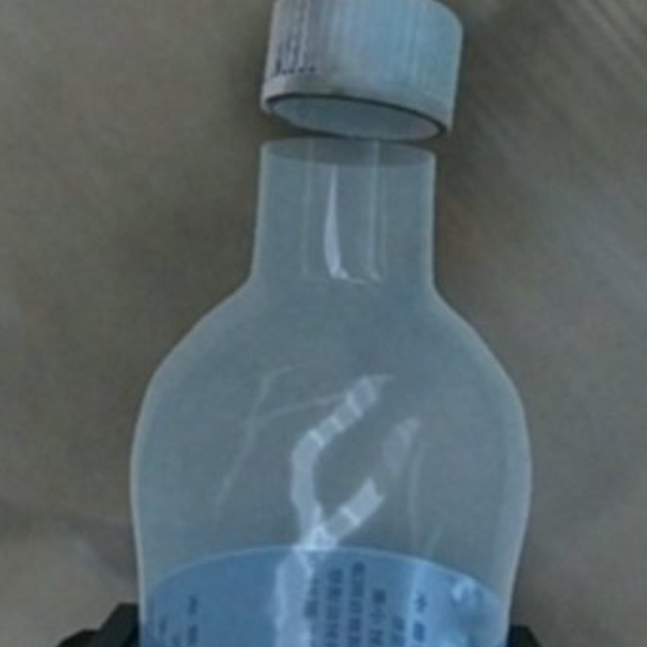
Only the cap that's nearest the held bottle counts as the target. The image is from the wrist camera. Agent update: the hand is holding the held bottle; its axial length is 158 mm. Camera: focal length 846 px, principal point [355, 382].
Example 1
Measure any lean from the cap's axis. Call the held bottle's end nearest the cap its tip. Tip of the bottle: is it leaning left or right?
Left.

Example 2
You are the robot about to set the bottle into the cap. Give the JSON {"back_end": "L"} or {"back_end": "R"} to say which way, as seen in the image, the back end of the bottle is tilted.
{"back_end": "R"}

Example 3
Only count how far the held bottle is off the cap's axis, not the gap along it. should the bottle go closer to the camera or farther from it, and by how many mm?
farther from the camera, 15.5 mm

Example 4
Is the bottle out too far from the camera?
No
